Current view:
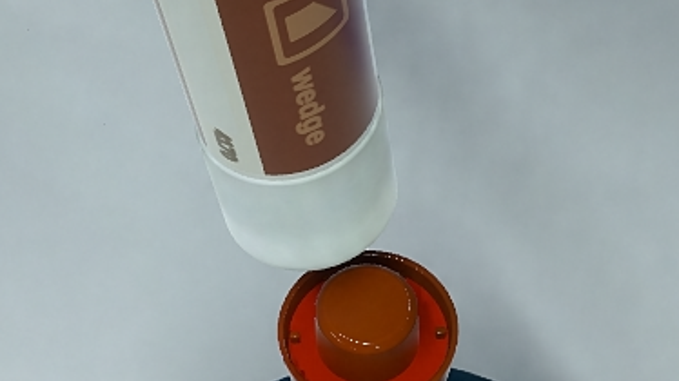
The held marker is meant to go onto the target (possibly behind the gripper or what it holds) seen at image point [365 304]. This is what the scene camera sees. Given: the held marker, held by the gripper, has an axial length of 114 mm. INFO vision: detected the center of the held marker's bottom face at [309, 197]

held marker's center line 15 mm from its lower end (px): [288, 112]
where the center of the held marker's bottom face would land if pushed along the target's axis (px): [311, 213]
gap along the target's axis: 0.0034 m
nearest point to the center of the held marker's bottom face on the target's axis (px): [365, 289]
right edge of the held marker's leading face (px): [397, 186]

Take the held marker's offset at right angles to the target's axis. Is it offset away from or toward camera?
Away

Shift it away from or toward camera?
Toward
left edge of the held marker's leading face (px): [224, 208]
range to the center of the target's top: 15.4 cm
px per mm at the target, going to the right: 9.9
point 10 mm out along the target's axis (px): [363, 258]

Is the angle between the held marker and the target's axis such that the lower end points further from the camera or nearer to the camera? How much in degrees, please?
nearer, 3 degrees

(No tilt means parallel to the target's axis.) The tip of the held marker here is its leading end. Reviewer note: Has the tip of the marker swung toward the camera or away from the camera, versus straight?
The tip has swung 3° toward the camera.
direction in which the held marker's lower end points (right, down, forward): [0.25, 0.49, 0.84]
